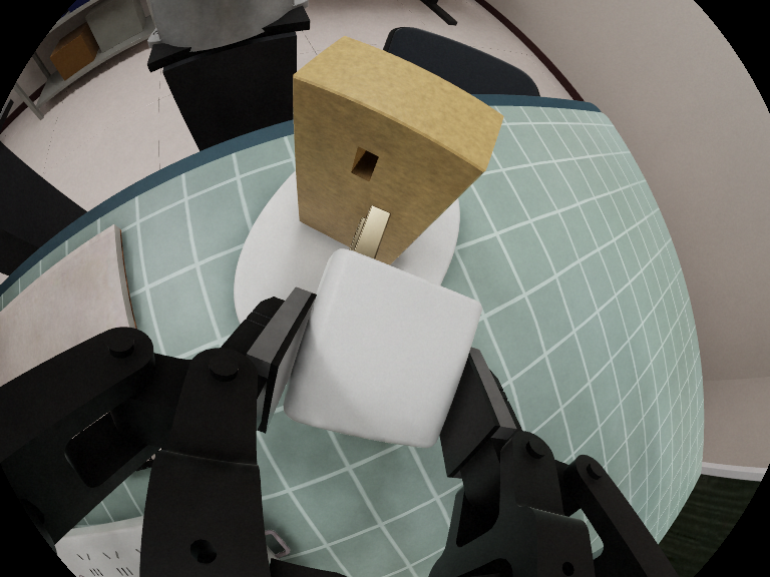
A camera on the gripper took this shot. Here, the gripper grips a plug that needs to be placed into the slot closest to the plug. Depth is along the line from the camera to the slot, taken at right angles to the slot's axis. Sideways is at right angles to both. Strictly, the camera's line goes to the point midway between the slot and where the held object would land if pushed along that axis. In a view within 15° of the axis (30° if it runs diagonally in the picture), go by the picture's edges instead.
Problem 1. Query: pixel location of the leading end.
(375, 215)
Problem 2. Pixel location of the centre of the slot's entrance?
(363, 165)
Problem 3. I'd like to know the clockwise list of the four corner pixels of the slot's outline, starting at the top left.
(358, 146), (379, 156), (369, 182), (350, 172)
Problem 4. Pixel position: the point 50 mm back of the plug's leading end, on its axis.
(319, 375)
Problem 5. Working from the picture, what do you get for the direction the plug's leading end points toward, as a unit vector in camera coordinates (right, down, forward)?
[0.32, -0.94, 0.12]
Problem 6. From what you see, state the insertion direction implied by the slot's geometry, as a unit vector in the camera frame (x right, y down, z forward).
[0.42, -0.87, 0.27]
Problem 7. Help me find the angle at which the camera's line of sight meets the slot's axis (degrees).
55°
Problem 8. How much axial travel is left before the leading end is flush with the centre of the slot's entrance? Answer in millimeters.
13.1 mm
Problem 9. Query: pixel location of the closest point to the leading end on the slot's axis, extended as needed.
(344, 195)
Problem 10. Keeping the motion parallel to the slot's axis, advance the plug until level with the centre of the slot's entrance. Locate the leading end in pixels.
(393, 184)
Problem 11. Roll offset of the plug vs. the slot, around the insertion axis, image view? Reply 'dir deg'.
cw 6
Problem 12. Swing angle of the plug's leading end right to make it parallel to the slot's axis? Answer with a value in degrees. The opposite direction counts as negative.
9
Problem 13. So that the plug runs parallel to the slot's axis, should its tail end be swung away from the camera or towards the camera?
Towards
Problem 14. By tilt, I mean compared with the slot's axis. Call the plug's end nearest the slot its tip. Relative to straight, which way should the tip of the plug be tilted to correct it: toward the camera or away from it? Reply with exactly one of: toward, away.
away
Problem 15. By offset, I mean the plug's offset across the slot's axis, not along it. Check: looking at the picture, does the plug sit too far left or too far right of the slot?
Too far right
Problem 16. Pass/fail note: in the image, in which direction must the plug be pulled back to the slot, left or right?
Left
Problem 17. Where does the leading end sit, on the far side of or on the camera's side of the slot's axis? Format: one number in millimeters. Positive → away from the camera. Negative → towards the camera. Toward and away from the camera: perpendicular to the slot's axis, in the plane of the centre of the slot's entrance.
0.9
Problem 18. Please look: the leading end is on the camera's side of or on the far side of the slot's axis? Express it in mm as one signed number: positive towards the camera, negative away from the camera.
-0.9
